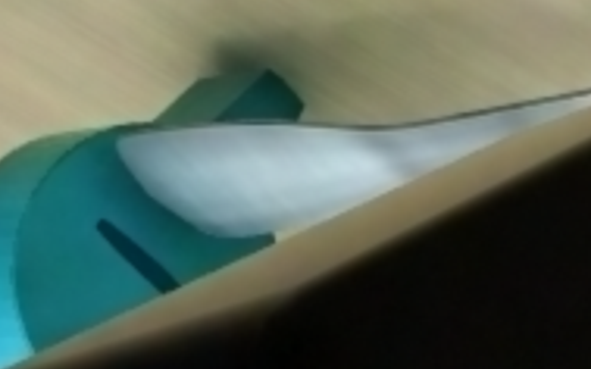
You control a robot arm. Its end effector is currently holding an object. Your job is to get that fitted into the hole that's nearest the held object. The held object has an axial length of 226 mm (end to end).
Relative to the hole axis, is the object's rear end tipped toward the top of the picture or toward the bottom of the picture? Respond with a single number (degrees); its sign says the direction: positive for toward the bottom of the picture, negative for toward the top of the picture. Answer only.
-3

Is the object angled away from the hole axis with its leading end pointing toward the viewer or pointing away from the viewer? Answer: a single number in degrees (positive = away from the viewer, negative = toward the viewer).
-1

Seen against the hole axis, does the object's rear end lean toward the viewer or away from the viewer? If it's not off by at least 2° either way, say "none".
none
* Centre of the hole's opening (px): (153, 272)
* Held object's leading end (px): (150, 189)
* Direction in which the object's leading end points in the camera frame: [-0.71, 0.12, 0.70]
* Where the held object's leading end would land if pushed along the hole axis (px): (143, 189)
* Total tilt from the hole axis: 3°
